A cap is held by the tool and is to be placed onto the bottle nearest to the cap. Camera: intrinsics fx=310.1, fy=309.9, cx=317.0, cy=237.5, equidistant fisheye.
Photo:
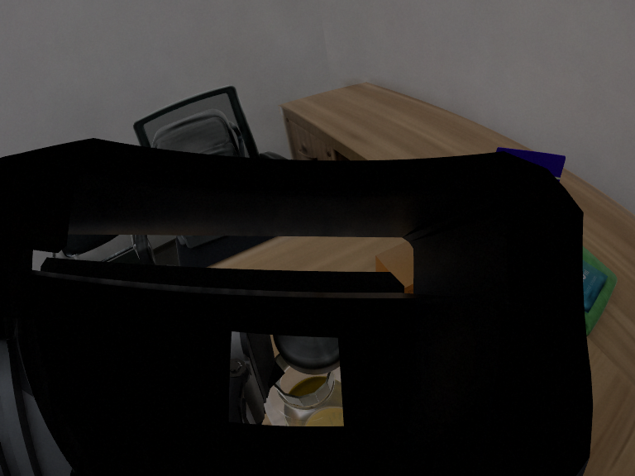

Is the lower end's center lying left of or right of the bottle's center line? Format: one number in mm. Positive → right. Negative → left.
14.1
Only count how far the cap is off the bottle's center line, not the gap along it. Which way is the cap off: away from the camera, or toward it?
away
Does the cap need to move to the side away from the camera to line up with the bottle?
No
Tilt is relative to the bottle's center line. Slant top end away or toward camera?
away
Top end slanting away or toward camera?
toward
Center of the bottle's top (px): (300, 369)
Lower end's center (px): (315, 338)
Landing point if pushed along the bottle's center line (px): (319, 351)
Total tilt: 13.3 degrees
